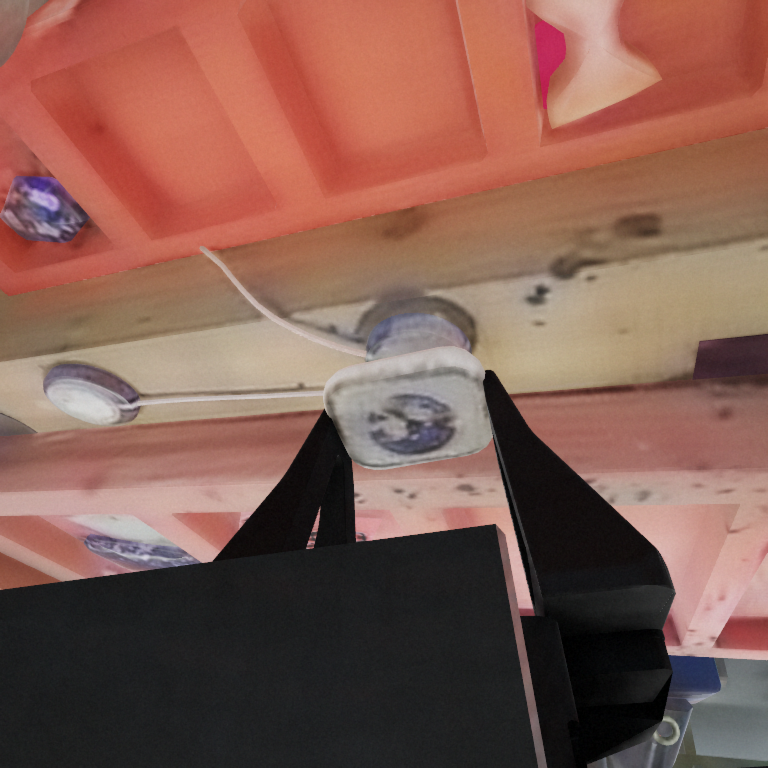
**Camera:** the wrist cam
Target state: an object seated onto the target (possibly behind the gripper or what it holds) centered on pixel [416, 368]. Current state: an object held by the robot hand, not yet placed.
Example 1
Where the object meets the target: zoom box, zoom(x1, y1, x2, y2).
zoom(310, 250, 540, 480)
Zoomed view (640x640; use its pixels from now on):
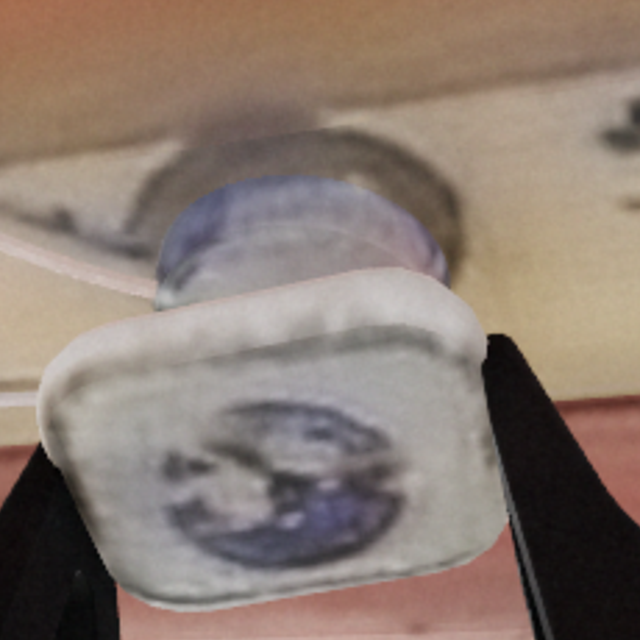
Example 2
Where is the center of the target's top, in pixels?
[296, 330]
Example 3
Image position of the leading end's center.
[279, 414]
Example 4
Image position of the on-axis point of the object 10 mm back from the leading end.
[281, 482]
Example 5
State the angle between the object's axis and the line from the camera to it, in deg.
44.1
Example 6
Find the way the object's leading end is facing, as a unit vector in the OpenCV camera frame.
[0.02, -0.68, 0.74]
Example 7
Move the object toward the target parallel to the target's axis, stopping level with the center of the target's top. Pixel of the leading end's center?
[293, 280]
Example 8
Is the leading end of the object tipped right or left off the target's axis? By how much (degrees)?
5.1° left
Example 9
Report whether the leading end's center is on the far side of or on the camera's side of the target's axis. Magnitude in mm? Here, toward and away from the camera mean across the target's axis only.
9.0 mm to the camera's side
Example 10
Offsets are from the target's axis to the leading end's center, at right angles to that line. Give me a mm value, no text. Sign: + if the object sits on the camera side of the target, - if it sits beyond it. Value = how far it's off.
9.0
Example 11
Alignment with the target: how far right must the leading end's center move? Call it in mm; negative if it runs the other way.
+0.9
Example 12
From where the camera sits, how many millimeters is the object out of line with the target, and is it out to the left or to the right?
0.9 mm, to the left
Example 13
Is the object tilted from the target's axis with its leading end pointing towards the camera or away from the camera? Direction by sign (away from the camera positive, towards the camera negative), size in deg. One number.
+10.4
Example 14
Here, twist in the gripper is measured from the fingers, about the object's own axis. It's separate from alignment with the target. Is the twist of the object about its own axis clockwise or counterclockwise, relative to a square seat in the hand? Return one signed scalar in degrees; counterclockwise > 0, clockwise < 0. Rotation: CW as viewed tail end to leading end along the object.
+1.6
